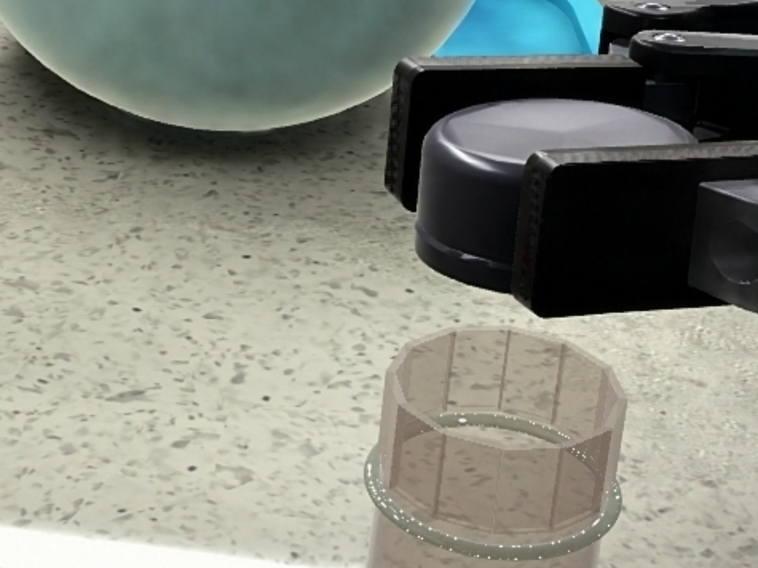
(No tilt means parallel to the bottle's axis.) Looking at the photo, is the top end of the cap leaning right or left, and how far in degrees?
Left, 5°
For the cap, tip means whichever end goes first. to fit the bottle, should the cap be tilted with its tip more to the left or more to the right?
left
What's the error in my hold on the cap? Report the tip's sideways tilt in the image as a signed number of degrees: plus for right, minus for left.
5°
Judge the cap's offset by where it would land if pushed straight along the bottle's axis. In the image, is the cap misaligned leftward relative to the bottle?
No
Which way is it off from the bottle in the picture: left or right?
Right
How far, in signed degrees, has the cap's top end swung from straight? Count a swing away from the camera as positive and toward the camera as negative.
+8°
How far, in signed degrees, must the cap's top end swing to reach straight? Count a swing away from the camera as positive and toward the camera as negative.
-8°
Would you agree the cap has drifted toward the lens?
Yes
